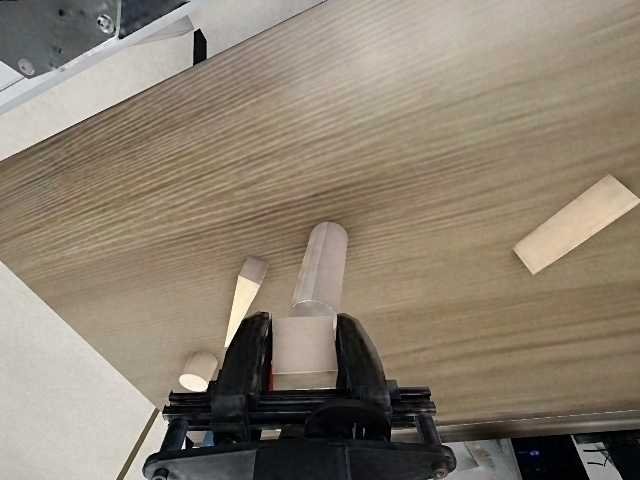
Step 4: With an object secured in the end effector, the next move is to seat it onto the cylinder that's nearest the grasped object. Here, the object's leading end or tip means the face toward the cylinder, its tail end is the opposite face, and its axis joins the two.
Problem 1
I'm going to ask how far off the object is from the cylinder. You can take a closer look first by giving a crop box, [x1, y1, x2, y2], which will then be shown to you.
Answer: [200, 260, 340, 400]
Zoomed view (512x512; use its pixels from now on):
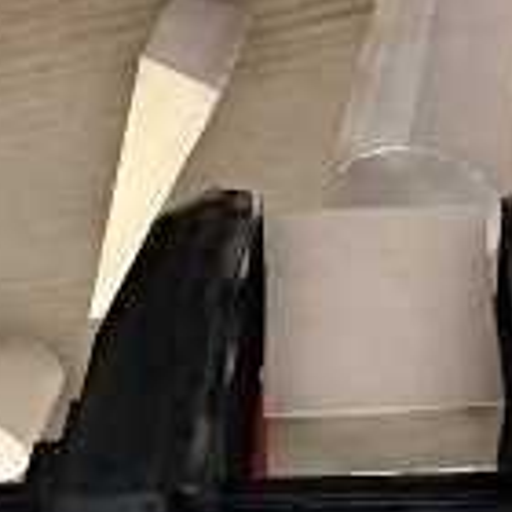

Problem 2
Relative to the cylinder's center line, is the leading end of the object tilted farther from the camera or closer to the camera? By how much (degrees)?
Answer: Closer, 7°

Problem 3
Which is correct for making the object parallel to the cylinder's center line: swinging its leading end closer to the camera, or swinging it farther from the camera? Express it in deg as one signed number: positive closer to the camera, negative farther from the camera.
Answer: -7

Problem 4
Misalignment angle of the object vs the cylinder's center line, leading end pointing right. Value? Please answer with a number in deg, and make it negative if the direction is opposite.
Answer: -14

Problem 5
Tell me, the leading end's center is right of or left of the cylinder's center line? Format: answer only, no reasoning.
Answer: Left

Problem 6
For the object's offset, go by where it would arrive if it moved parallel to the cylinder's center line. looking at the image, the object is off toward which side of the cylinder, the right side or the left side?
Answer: the left side
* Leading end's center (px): (370, 330)
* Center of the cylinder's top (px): (413, 218)
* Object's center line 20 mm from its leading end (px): (376, 461)
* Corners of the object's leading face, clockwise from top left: (265, 209), (483, 201), (454, 427), (277, 436)
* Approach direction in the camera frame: [0.14, -0.55, 0.83]
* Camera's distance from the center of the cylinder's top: 22.2 cm
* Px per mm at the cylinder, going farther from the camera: 4.3
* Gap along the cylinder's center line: 23.3 mm
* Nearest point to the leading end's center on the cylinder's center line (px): (389, 332)
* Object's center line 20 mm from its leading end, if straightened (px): (344, 447)
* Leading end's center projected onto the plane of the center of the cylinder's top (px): (396, 216)
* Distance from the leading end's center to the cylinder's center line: 2.8 mm
